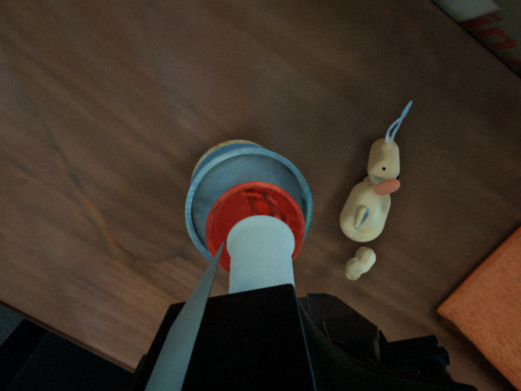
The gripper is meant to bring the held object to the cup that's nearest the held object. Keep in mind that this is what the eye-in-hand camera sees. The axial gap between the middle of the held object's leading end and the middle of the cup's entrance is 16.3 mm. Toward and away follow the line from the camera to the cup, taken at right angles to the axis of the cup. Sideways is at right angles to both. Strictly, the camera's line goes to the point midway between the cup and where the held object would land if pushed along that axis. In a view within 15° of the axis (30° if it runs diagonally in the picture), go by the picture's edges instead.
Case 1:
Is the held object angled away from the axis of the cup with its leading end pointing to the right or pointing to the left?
Right
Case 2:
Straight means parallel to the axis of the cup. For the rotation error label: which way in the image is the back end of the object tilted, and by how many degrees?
Left, 13.6°
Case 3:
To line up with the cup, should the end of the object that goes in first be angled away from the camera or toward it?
away
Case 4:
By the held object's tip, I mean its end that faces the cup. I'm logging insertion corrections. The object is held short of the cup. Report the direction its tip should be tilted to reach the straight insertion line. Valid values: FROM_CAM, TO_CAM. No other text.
FROM_CAM
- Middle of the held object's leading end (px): (260,242)
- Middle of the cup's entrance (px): (256,232)
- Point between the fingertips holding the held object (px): (264,318)
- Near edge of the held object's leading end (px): (246,216)
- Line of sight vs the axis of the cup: 17.2°
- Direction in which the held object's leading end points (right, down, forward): [-0.02, -0.53, 0.85]
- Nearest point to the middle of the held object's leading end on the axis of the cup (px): (260,242)
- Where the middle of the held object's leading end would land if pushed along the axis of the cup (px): (256,232)
